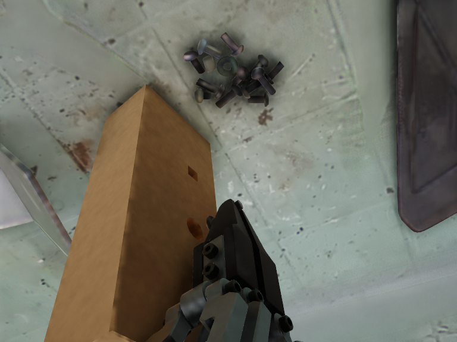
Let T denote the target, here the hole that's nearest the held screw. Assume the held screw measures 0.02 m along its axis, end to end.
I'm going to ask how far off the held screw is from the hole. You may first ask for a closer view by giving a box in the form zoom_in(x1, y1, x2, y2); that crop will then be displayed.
zoom_in(170, 190, 270, 290)
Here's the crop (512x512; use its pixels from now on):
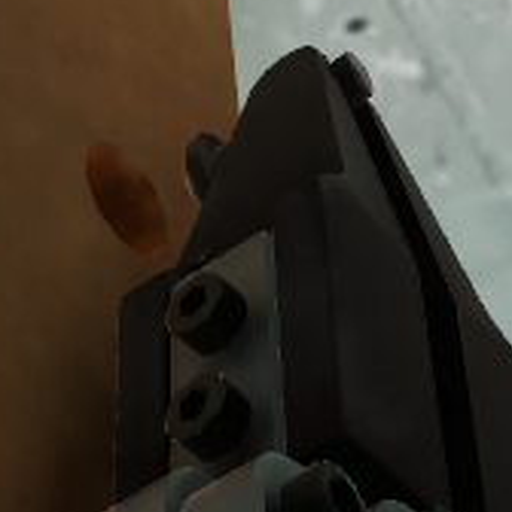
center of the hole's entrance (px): [126, 198]
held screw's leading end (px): [203, 189]
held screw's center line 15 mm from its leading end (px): [328, 109]
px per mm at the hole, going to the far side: 5.1
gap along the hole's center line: 5.1 mm
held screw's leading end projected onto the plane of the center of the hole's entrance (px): [162, 216]
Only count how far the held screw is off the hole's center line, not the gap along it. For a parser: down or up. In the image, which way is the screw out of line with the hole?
down
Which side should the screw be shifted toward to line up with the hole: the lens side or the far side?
the lens side
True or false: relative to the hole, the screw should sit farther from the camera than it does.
False
